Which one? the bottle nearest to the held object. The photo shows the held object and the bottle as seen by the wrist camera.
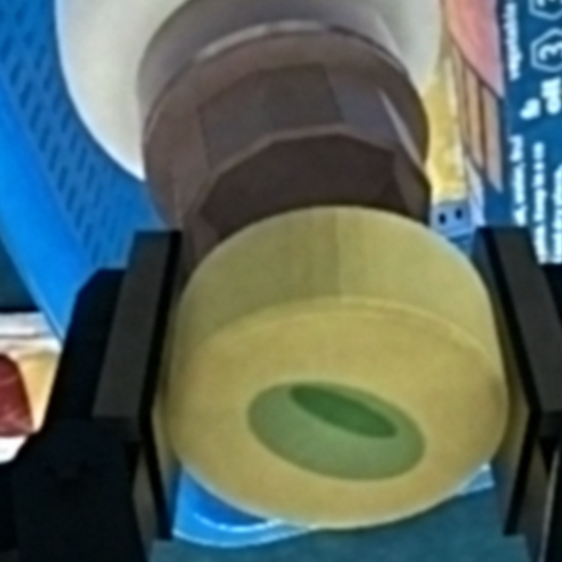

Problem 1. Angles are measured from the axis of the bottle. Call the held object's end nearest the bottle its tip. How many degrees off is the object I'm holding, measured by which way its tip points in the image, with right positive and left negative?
9°

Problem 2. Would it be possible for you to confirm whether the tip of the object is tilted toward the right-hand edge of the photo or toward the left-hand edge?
It is tilted toward the right-hand edge.

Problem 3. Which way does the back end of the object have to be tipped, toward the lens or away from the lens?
Away from the lens

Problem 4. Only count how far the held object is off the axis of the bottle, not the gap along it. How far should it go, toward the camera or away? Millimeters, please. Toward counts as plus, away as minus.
+6 mm
